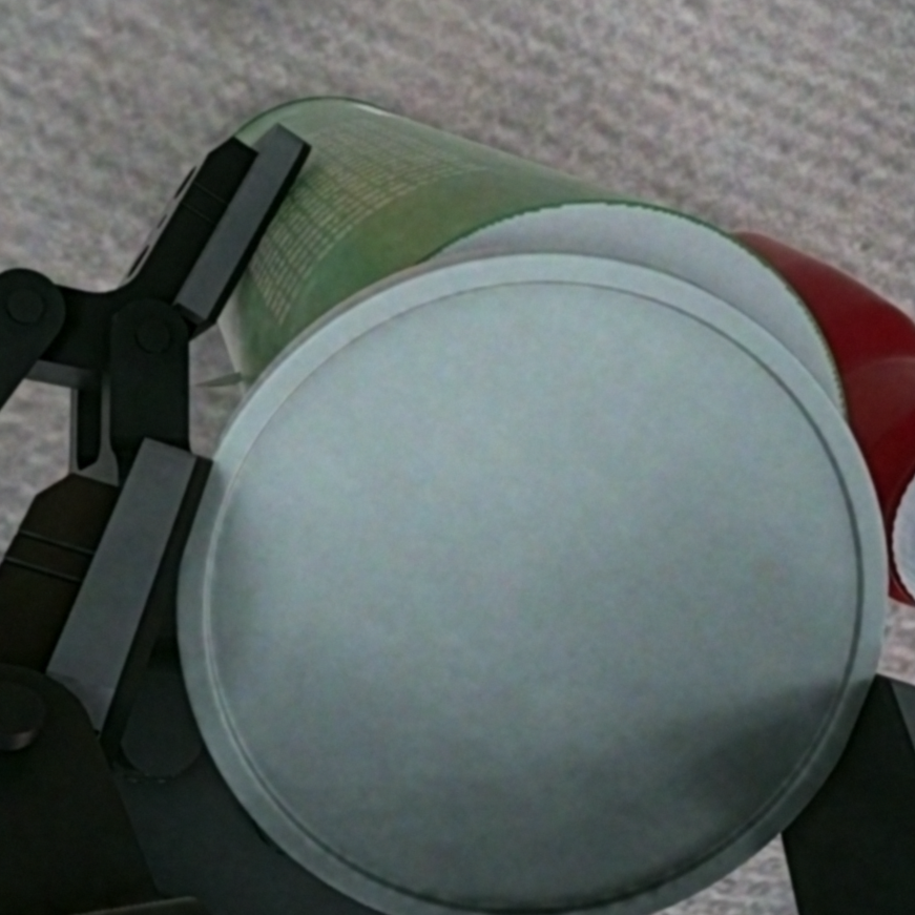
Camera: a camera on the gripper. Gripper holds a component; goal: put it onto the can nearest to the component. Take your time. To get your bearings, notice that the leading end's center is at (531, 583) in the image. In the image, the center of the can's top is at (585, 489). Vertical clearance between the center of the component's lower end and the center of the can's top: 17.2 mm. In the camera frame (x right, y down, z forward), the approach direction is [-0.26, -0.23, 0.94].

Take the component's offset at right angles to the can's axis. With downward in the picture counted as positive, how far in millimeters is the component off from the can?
+3 mm
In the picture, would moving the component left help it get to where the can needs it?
No
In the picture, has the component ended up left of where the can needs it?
Yes
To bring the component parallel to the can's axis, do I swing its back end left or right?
right
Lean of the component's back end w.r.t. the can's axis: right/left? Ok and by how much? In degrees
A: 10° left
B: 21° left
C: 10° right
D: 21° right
A
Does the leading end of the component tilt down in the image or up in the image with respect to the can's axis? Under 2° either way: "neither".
down
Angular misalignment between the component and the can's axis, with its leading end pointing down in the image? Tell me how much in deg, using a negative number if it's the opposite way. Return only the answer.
4
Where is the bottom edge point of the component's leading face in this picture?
(532, 898)
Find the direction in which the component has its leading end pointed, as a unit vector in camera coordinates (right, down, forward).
[-0.10, -0.17, 0.98]
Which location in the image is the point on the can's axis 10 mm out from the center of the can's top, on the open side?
(614, 518)
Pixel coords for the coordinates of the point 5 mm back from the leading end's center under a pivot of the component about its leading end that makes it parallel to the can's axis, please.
(545, 602)
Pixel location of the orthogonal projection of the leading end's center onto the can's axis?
(637, 541)
